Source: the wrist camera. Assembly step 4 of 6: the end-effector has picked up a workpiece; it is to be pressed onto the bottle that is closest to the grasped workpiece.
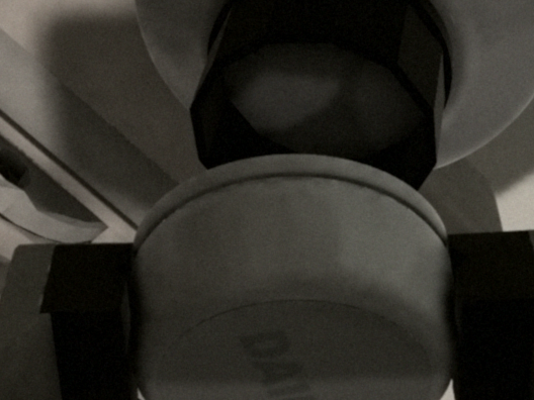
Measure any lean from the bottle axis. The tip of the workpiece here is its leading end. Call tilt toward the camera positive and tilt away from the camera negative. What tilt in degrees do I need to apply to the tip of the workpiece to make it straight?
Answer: -6°
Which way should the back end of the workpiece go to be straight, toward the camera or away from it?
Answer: Toward the camera, by 6°.
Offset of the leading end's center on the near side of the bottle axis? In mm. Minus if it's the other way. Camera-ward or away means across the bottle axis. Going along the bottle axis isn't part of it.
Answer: -2.6
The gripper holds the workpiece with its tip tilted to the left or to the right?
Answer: The tip is tilted to the left.
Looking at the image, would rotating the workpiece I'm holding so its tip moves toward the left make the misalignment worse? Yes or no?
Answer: Yes
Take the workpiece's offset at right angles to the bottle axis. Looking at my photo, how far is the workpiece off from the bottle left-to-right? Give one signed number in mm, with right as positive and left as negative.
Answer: +0.8 mm
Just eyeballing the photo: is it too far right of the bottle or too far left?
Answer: It's too far right.
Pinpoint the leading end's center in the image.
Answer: (289, 259)
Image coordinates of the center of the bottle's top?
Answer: (312, 136)
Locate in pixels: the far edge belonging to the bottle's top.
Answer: (291, 227)
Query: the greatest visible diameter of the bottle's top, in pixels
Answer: 246
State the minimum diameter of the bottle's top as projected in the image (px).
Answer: 191
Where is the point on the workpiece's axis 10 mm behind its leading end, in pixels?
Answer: (291, 323)
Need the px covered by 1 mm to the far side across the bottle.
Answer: 5.7
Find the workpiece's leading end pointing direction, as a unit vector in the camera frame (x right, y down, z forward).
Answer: [0.00, -0.73, 0.68]
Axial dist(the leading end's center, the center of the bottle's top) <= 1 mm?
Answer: no
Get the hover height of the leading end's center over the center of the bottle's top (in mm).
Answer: 22.2
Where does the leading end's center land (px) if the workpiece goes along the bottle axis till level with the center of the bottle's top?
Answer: (314, 152)
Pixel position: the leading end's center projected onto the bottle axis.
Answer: (287, 243)
